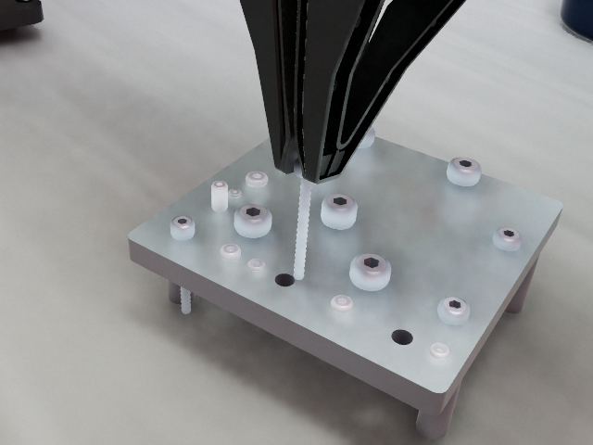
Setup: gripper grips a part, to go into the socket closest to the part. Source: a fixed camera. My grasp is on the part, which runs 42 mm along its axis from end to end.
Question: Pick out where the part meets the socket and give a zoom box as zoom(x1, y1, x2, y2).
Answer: zoom(230, 160, 370, 300)
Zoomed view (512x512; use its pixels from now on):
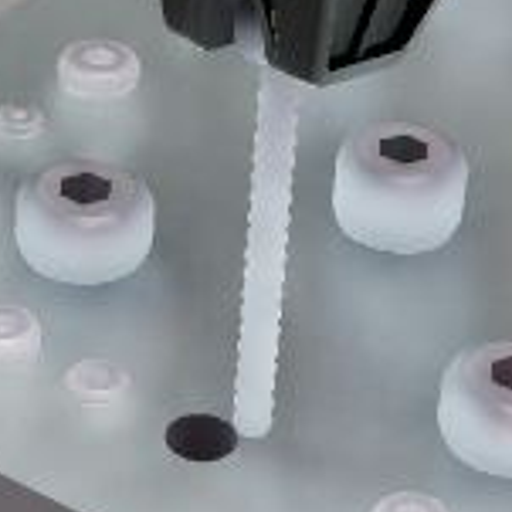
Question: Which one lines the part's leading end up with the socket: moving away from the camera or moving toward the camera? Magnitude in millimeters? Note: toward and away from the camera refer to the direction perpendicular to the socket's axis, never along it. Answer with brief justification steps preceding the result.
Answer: Lower end at (251,427), socket at (201,437)
Gap along the axis ≈ 1.6 mm
Pushed straight in, it lands at (250,442)
Its miss has a component of 1.3 px toward the camera
Scale that way ≈ 7.73 px/mm
Offset = 1.3 / 7.73 = 0.2 mm
Answer: 0.2 mm away
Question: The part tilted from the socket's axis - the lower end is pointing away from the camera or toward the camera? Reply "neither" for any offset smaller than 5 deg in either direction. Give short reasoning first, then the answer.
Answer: If it were straight, the part would be seen about 50° from end-on
It's seen about 51° from end-on
Its top leans 51 - 50 = 1° away from the camera, so its lower end points toward the camera
Answer: neither
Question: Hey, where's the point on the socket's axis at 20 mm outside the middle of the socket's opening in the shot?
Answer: (213,245)
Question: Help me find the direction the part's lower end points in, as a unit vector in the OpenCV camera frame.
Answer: [-0.06, 0.82, 0.57]
